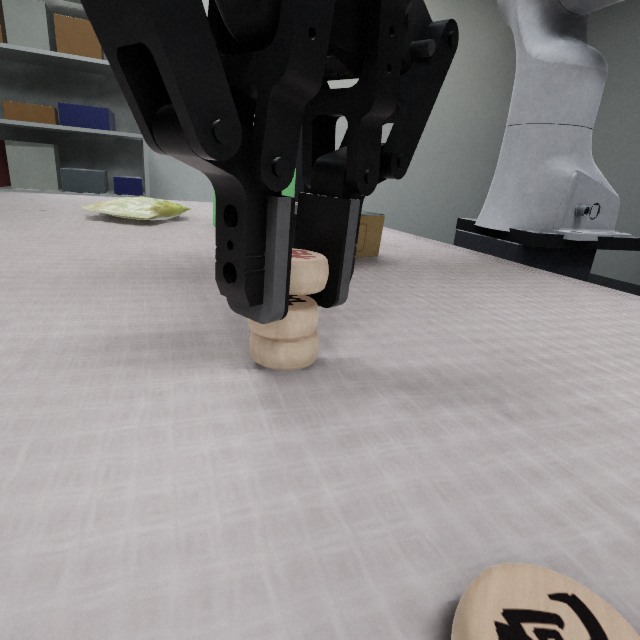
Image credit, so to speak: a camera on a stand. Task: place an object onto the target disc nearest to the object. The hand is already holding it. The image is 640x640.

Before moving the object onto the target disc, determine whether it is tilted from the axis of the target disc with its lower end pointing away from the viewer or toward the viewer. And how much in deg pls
away, 0.8°

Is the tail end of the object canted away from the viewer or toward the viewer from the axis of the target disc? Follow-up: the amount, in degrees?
toward, 0.8°

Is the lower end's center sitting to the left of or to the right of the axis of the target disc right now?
right

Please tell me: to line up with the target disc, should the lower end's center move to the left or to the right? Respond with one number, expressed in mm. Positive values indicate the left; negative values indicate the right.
+2

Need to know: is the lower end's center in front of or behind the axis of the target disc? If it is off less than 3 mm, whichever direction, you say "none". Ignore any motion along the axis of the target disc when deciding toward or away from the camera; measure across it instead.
none
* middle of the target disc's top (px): [283, 299]
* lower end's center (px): [290, 285]
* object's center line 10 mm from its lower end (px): [292, 256]
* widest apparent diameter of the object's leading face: 70 px
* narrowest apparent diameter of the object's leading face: 19 px
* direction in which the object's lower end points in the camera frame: [-0.09, 0.94, 0.34]
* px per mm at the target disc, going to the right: 2.9
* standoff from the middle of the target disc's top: 5 mm
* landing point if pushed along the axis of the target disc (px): [289, 300]
